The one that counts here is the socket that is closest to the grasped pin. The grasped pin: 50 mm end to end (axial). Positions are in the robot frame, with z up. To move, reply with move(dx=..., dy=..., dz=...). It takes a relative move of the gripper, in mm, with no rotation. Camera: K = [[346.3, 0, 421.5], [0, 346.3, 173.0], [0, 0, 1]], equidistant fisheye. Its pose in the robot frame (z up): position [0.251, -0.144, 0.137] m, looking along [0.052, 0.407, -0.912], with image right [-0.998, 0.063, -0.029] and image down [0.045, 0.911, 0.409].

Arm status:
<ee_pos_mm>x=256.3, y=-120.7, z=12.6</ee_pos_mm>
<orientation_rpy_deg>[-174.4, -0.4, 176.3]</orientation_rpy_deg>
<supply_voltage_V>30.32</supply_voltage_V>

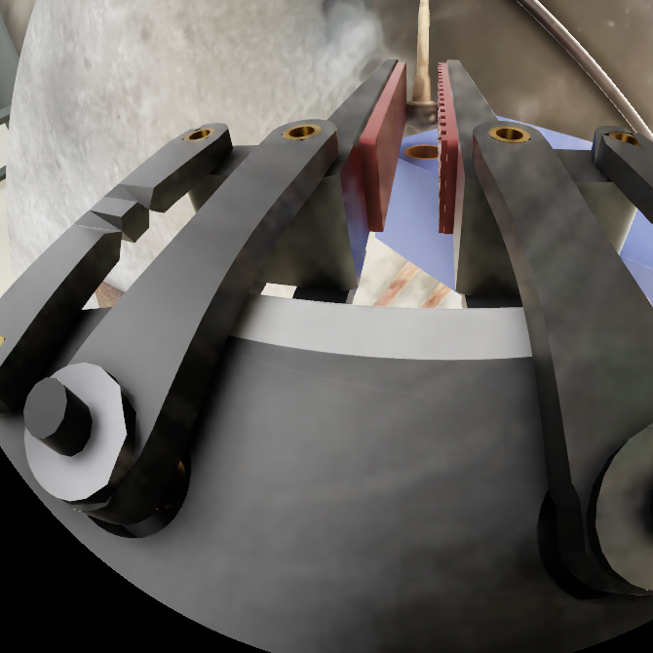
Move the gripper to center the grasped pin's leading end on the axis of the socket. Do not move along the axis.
move(dx=-2.1, dy=0.2, dz=2.7)
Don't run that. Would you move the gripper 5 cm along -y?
move(dx=0.0, dy=-50.0, dz=0.0)
